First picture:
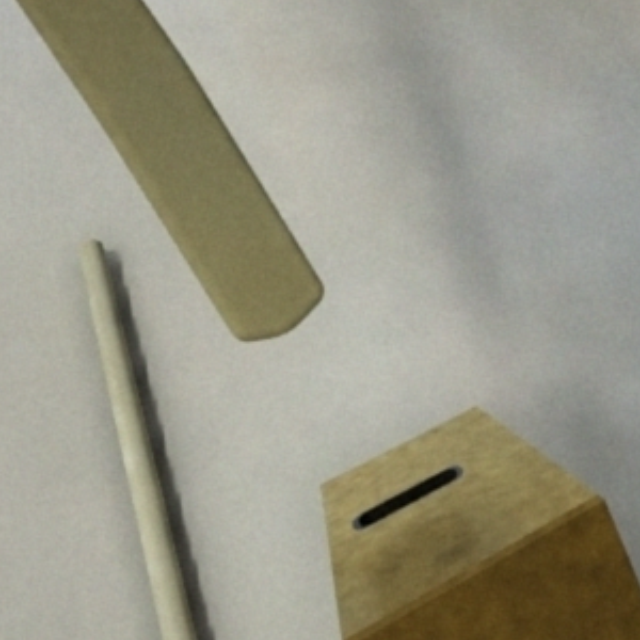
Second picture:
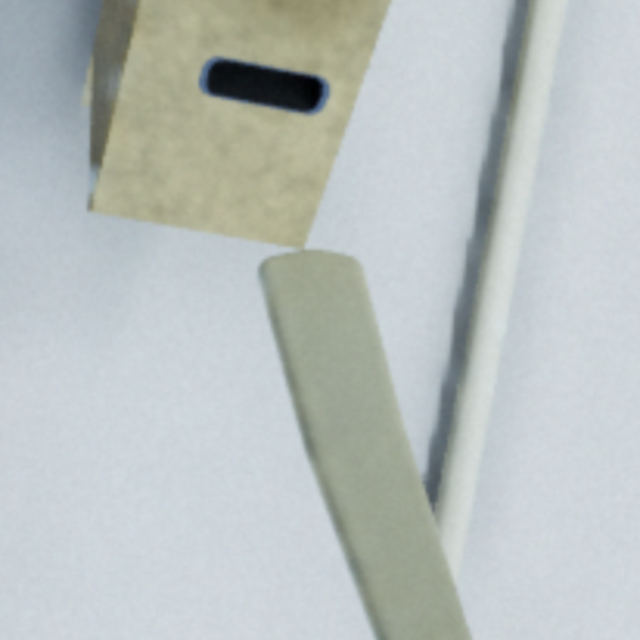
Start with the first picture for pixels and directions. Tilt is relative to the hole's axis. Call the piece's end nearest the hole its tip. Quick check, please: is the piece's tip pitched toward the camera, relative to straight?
No
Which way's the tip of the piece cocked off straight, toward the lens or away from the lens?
Away
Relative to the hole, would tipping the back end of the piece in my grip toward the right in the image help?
Yes
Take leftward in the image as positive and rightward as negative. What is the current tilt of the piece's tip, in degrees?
-5°
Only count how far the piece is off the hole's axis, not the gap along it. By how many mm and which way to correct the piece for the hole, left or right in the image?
4.5 mm right
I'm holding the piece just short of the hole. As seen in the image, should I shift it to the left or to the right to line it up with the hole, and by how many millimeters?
To the right, 4.5 mm
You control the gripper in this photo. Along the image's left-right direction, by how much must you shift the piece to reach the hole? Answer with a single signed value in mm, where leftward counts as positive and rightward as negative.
-4.5 mm
